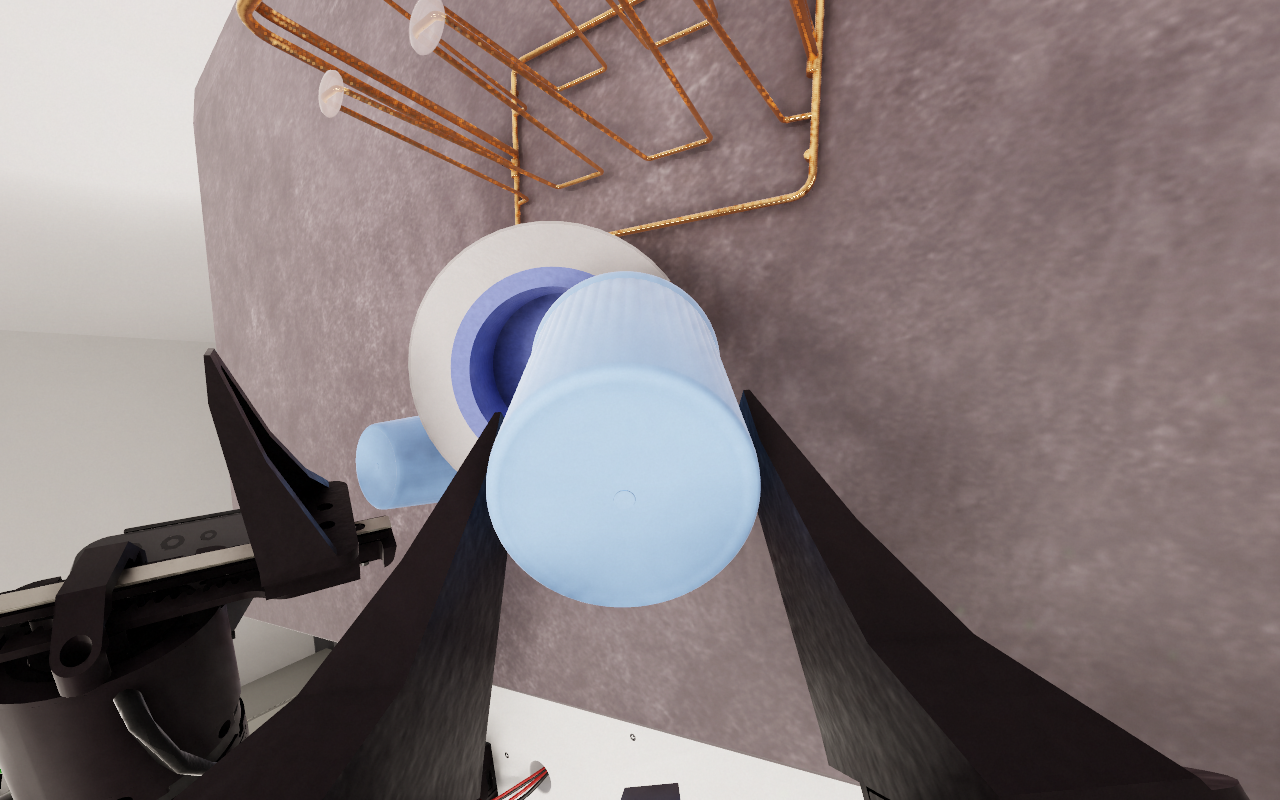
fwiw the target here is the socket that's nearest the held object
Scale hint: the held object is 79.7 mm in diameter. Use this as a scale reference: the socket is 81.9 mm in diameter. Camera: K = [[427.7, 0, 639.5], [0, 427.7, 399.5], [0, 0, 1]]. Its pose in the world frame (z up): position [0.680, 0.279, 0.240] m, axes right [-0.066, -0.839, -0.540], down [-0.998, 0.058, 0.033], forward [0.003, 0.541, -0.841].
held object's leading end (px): (626, 368)
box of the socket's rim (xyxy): [469, 287, 640, 456]
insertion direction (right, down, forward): [-0.02, -0.17, 0.99]
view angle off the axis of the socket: 11°
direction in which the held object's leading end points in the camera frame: [-0.03, -0.32, 0.95]
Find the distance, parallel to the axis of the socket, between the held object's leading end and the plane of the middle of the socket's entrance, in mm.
Can't tell exactly from nearly end-on: about 19 to 41 mm. A look from the side would settle it.
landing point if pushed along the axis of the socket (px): (626, 364)
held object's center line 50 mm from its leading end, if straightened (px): (625, 383)
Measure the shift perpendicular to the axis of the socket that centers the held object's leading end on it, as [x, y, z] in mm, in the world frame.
[-2.7, 28.6, 18.4]
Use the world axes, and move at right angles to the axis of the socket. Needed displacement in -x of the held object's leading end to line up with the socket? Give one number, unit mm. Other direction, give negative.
2.7
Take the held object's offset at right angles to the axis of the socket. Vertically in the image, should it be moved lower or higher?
Lower
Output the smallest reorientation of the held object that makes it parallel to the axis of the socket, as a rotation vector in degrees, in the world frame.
[0, 8, 5]
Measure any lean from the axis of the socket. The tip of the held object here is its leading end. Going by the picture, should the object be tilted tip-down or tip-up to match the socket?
tip-down
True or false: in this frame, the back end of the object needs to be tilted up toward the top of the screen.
True
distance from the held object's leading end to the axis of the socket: 34.2 mm
